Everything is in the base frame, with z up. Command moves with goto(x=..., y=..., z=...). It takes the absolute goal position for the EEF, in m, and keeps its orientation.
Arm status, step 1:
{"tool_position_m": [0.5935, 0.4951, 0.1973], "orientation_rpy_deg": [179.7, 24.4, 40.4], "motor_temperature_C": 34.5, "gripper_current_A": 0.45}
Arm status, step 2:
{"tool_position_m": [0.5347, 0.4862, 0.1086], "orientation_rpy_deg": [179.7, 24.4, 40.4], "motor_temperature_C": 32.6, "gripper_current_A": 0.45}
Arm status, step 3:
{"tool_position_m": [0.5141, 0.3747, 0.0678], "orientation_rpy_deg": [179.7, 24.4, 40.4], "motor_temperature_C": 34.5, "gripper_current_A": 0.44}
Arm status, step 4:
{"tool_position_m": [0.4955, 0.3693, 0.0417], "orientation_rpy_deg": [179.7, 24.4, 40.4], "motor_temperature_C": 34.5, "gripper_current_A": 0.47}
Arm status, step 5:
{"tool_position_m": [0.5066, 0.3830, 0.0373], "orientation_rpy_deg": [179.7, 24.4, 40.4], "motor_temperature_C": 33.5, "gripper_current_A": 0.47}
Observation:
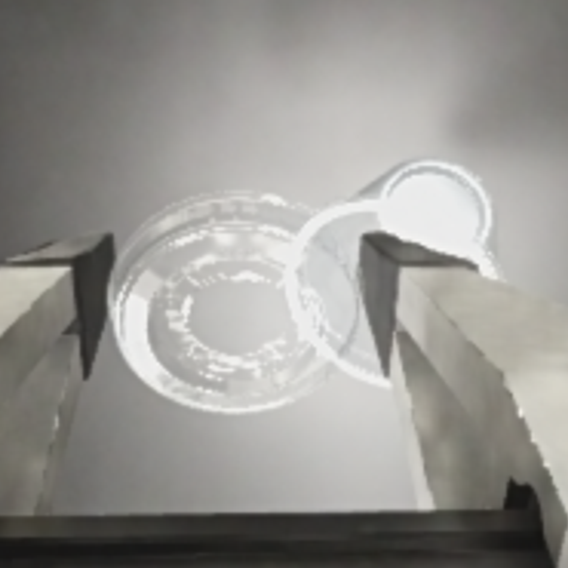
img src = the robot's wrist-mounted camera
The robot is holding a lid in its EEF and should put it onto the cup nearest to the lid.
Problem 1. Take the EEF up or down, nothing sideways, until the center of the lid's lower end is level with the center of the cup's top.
goto(x=0.5066, y=0.3830, z=0.0254)
